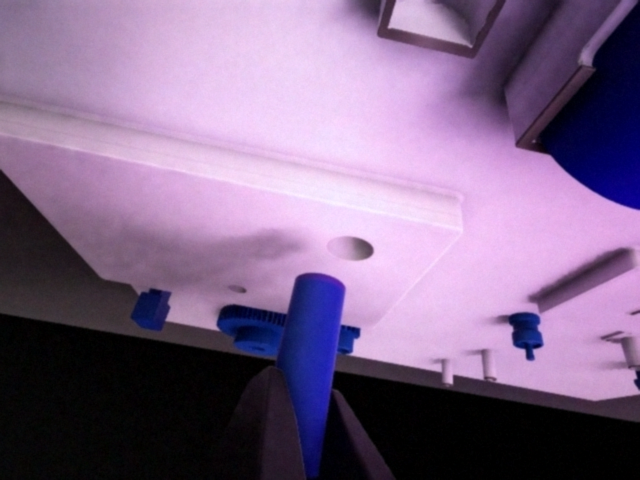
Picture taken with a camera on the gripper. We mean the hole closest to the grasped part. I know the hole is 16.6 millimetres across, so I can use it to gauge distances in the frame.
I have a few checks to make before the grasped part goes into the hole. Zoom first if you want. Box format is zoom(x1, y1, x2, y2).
zoom(140, 140, 480, 480)
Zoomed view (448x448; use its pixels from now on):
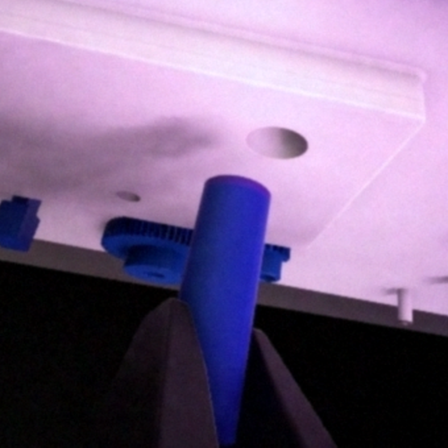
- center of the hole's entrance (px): (276, 144)
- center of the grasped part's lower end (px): (237, 189)
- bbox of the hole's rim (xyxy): [245, 127, 307, 159]
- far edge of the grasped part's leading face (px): (237, 203)
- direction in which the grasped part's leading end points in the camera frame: [0.18, -0.84, 0.52]
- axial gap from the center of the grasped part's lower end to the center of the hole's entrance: 18.9 mm
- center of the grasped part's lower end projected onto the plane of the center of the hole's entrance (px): (248, 122)
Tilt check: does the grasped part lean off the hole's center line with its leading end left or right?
right
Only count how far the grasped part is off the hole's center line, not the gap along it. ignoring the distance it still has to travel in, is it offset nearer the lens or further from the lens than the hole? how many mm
nearer the lens, 8.8 mm
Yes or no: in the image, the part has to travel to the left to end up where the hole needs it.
No
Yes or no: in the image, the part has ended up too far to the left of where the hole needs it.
Yes
